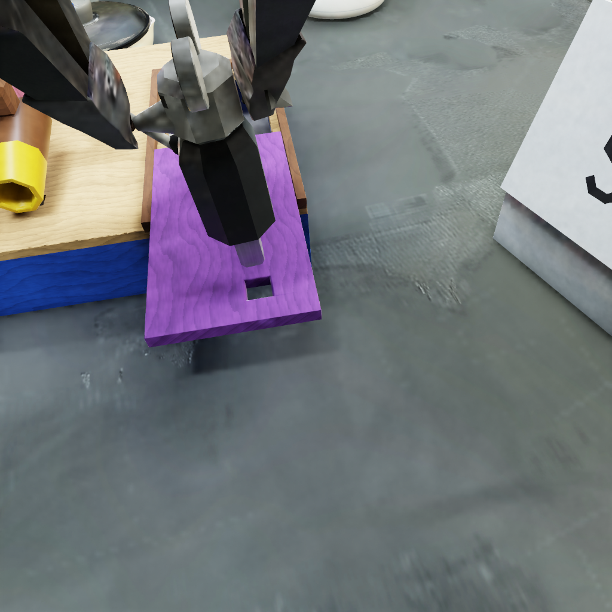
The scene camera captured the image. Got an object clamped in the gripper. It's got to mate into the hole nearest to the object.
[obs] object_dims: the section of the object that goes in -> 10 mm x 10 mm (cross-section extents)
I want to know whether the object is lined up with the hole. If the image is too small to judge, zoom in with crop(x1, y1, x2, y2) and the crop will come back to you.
crop(200, 180, 340, 320)
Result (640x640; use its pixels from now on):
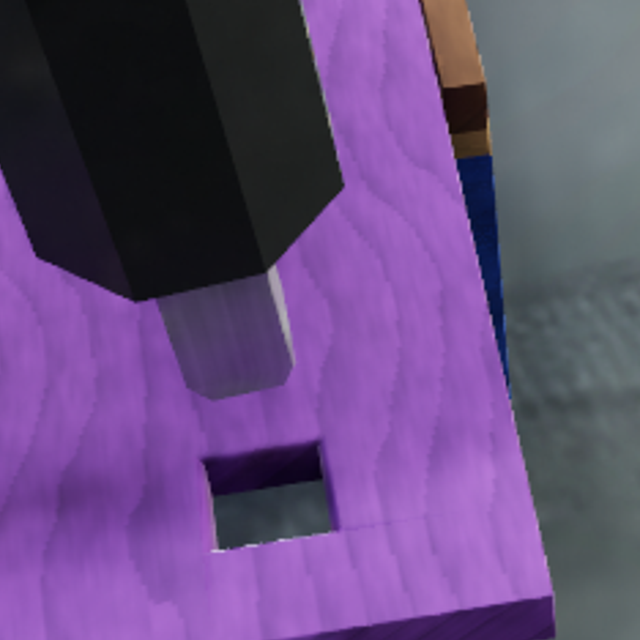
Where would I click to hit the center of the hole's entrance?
(265, 491)
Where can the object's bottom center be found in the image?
(244, 366)
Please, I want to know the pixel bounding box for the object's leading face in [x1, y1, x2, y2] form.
[196, 324, 293, 408]
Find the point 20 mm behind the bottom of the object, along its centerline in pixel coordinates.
(195, 213)
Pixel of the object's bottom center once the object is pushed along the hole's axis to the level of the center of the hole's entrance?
(262, 455)
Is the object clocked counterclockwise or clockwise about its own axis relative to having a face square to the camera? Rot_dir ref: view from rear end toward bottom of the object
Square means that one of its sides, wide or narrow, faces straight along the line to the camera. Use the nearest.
clockwise
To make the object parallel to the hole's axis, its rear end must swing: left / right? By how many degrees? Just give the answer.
4° right
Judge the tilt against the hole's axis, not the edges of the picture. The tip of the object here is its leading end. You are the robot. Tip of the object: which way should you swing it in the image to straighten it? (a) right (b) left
b
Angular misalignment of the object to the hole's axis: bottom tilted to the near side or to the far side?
far side
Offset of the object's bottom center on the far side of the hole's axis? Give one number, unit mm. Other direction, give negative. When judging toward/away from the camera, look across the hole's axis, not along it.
+5
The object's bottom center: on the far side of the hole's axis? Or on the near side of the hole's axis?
far side
